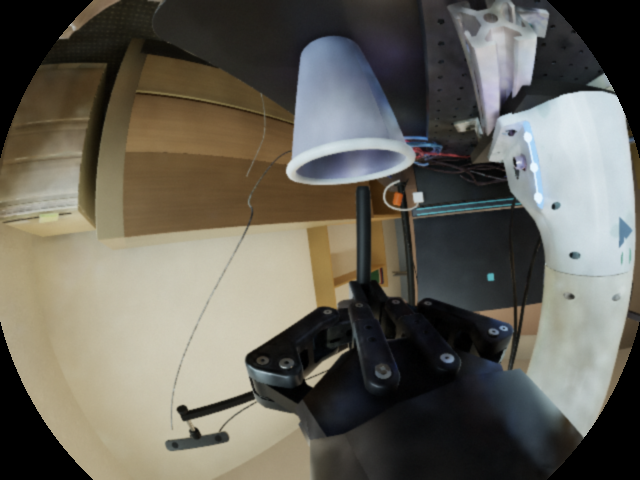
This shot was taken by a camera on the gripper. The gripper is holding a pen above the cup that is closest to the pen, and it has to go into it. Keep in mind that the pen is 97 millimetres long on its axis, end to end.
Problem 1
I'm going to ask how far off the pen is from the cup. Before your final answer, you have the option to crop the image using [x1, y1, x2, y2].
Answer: [260, 80, 460, 280]
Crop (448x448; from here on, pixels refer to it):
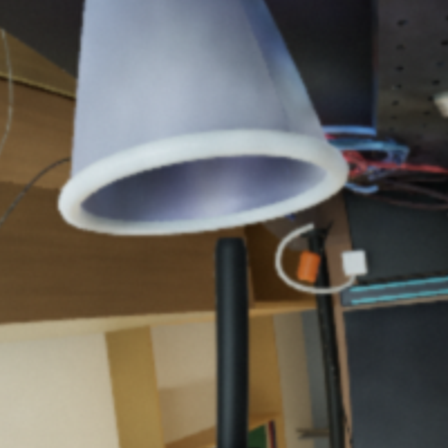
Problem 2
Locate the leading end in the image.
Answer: [230, 239]
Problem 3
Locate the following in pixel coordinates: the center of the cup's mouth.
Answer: [205, 203]
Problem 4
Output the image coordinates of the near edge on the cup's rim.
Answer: [196, 161]
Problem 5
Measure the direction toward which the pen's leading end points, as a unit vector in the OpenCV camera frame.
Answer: [-0.02, -1.00, -0.08]
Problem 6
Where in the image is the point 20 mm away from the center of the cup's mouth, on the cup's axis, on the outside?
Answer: [215, 266]
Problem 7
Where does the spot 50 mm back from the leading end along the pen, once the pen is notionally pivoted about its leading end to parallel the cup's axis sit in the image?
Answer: [249, 393]
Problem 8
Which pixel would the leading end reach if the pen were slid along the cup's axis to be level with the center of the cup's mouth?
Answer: [225, 208]
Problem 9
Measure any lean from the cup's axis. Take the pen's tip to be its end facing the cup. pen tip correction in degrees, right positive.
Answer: -6.2
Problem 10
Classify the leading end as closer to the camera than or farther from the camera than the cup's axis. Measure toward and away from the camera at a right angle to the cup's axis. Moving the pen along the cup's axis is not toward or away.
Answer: farther
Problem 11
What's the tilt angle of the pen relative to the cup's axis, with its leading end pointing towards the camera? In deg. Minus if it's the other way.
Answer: +2.0
